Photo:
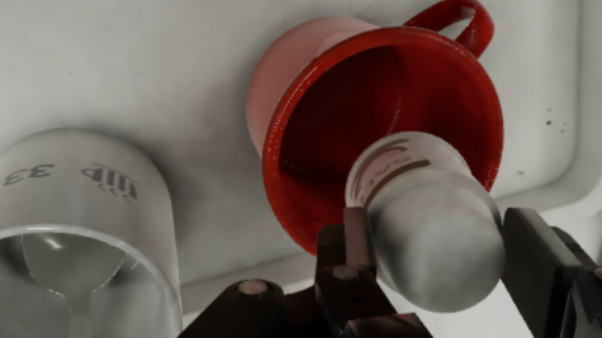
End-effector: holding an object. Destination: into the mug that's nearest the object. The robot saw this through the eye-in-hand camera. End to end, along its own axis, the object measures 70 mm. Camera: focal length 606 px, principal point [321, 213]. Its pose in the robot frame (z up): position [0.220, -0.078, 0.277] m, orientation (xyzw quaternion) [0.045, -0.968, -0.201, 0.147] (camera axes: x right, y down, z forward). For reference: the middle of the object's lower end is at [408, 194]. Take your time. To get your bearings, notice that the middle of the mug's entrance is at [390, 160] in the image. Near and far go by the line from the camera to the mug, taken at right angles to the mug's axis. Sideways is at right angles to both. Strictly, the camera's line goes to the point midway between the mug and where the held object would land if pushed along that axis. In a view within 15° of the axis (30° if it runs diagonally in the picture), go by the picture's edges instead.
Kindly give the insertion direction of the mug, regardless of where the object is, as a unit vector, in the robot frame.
[0.00, 0.00, -1.00]
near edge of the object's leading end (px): [363, 150]
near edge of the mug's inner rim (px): [309, 85]
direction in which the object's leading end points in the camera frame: [-0.01, -0.27, 0.96]
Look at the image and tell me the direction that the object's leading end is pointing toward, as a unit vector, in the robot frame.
[-0.28, 0.11, -0.95]
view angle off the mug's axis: 29°
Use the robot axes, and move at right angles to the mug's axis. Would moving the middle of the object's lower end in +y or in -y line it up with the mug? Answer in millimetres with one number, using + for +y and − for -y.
-9.7
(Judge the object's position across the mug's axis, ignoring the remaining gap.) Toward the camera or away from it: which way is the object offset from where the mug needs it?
Away
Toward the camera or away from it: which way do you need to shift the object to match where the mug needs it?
Toward
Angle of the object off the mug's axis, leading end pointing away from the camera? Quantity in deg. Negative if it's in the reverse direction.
17
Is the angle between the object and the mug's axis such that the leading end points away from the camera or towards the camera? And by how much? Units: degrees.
17° away
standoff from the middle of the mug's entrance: 7.7 mm
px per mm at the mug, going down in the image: 2.8
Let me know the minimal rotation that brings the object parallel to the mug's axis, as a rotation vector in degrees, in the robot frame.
[-6, -16, 0]
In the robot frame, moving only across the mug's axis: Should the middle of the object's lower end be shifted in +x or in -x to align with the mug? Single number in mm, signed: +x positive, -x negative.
6.1
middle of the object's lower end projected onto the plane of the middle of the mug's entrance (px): [400, 186]
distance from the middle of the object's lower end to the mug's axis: 11.4 mm
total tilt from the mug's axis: 17°
